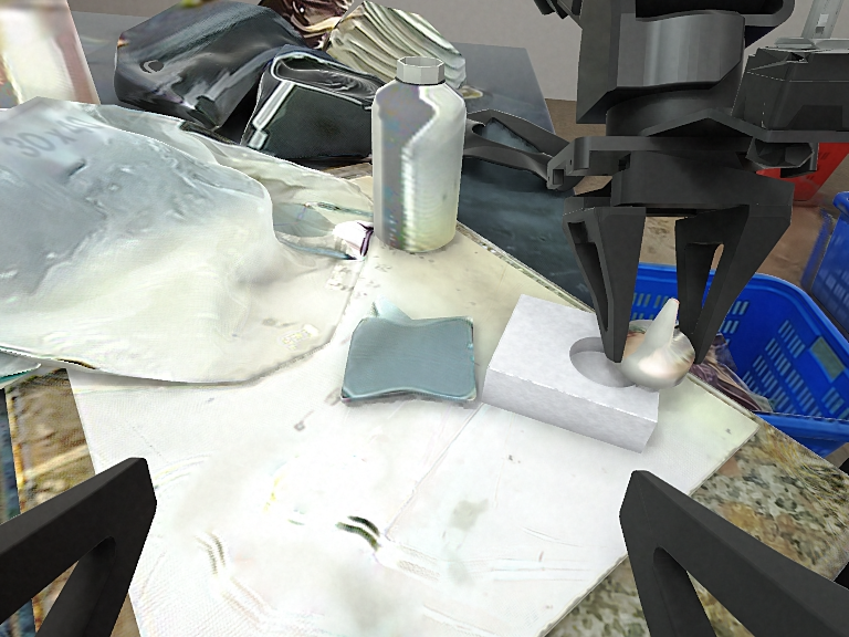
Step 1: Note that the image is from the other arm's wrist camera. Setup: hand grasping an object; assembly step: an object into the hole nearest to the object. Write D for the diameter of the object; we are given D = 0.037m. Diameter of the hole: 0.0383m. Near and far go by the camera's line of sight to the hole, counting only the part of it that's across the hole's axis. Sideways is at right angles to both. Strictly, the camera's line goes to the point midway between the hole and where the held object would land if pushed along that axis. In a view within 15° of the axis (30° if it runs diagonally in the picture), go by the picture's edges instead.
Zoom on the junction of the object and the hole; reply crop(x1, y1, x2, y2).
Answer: crop(500, 240, 770, 510)
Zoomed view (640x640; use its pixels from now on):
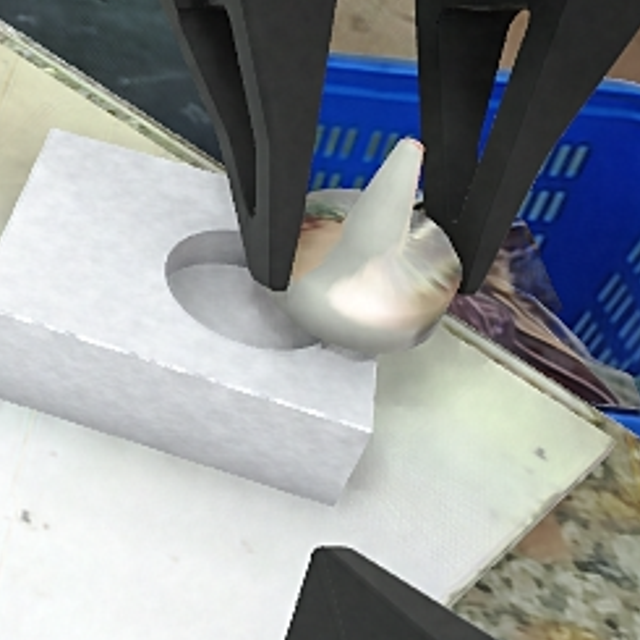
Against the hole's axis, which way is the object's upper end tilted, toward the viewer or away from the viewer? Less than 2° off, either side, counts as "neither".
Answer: Toward
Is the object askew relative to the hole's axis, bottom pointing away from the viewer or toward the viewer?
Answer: Away
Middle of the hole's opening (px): (252, 286)
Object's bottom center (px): (349, 289)
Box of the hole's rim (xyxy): [165, 229, 341, 350]
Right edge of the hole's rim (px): (340, 321)
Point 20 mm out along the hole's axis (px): (279, 217)
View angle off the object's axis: 48°
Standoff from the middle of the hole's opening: 3.9 mm
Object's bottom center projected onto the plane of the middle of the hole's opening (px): (343, 302)
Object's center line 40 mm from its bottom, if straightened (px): (417, 141)
